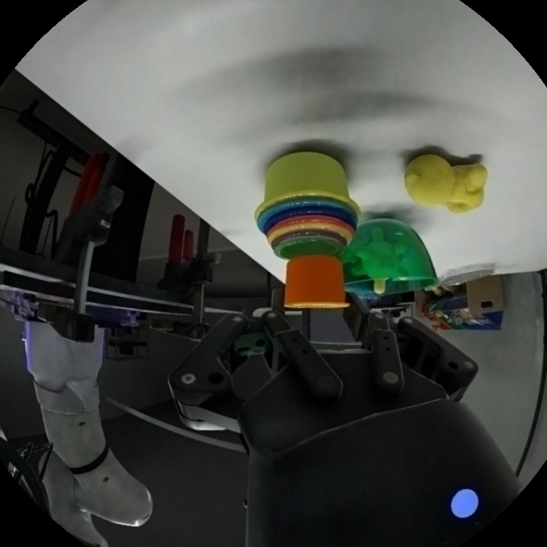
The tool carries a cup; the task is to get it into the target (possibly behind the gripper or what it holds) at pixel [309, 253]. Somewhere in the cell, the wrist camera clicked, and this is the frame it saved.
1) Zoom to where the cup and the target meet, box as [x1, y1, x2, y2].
[250, 230, 390, 370]
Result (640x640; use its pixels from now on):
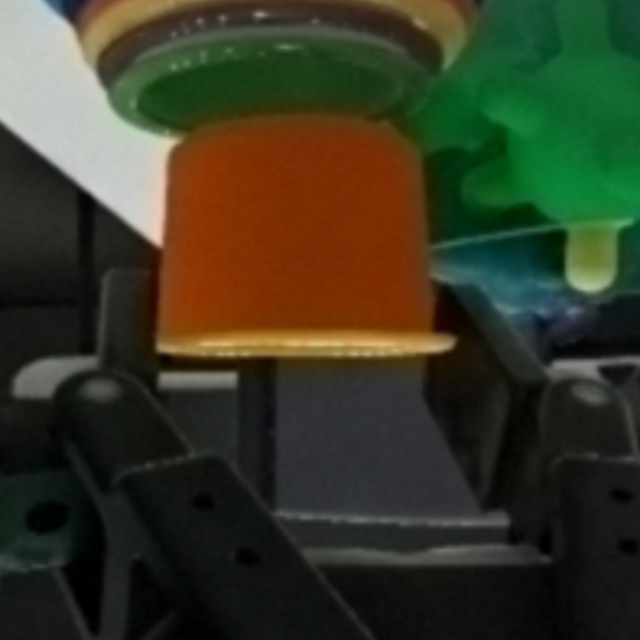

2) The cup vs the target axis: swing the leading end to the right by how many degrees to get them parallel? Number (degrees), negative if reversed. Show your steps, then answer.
Leading end at [294, 143]
30 mm back along its center line: [295, 326]
If it were straight, that would be at [298, 326]
The difference has a component of 3.6 px to the left
At about 6.22 px/mm, that's 3.6 / 6.22 = 0.6 mm
Its tail end leans asin(0.6 / 30) = 1° that way, so its leading end points to the right
So: -1

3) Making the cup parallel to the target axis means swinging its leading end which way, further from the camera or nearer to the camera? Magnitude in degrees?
2° further
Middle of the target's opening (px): [270, 106]
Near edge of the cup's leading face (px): [294, 111]
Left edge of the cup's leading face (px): [174, 144]
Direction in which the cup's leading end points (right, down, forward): [0.02, -0.98, 0.18]
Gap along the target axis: 7.1 mm
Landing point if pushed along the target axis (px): [292, 101]
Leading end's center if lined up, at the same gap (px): [271, 147]
